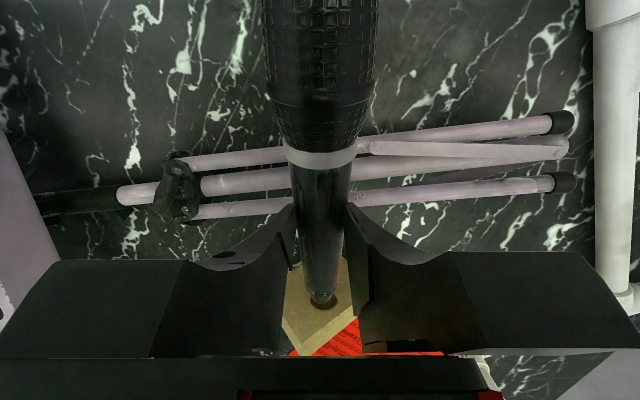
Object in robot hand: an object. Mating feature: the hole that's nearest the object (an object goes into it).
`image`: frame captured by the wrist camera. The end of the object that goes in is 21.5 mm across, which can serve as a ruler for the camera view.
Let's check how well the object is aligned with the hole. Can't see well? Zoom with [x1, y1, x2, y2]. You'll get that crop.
[260, 240, 370, 350]
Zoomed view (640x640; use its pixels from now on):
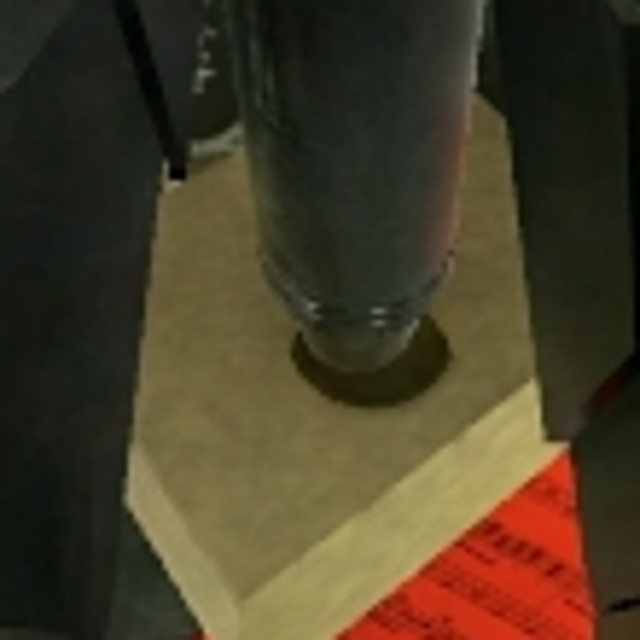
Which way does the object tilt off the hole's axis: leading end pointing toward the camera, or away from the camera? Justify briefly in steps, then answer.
If it were straight, the object would be seen about 33° from end-on
It's seen about 28° from end-on
Its back end leans 33 - 28 = 5° toward the camera, so its leading end points away from the camera
So: Away
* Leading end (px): (356, 322)
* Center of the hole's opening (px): (370, 328)
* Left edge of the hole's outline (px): (286, 327)
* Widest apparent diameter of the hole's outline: 169 px
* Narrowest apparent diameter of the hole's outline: 154 px
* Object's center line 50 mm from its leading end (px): (354, 140)
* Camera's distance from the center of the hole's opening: 23.9 cm
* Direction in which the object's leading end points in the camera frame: [0.01, 0.76, 0.65]
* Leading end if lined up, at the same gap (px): (370, 322)
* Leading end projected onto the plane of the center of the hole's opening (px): (356, 327)
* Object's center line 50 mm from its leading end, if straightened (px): (355, 114)
